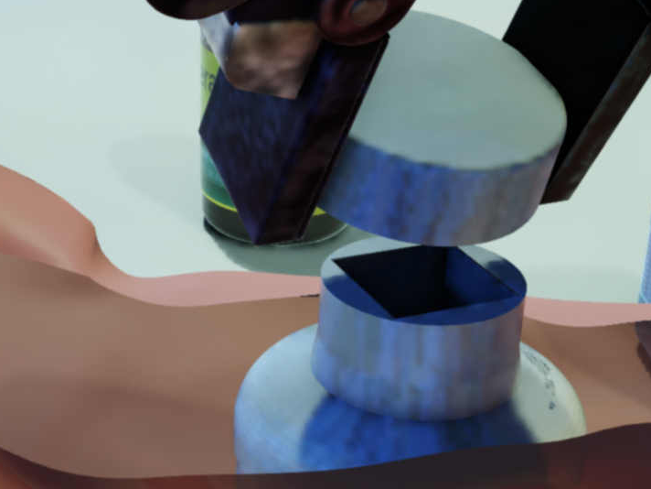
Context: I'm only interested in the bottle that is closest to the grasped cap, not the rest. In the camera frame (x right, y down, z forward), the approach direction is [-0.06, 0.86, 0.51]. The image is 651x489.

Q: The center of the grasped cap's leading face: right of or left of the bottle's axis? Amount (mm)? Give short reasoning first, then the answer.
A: Leading end at (406, 156), bottle at (423, 277)
Gap along the axis ≈ 20.7 mm
Pushed straight on, it lands at (395, 290)
Its miss has a component of 26.8 px left
Scale that way ≈ 6.73 px/mm
Offset = 26.8 / 6.73 = 4.0 mm
Final answer: 4.0 mm left
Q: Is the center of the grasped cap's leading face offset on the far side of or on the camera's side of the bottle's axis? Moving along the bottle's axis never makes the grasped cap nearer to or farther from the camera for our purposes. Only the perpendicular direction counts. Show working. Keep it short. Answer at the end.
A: Leading end at (406, 156), bottle at (423, 277)
Gap along the axis ≈ 20.7 mm
Pushed straight on, it lands at (395, 290)
Its miss has a component of 15.3 px towards the camera
Scale that way ≈ 2.96 px/mm
Offset = 15.3 / 2.96 = 5.2 mm
Final answer: camera's side
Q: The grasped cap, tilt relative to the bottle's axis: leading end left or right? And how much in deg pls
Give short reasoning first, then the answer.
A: Leading end at (406, 156)
10 mm back along its center line: (423, 95)
If it were straight, that would be at (411, 87)
The difference has a component of 12.7 px right
At about 7.39 px/mm, that's 12.7 / 7.39 = 1.7 mm
Its top leans asin(1.7 / 10) = 10° that way, so its leading end points left
Final answer: 10 degrees left
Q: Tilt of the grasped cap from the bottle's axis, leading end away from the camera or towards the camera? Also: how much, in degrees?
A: 12 degrees away
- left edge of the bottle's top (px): (320, 268)
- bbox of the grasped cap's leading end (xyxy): [267, 78, 541, 246]
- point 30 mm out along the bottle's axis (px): (440, 82)
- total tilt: 16 degrees
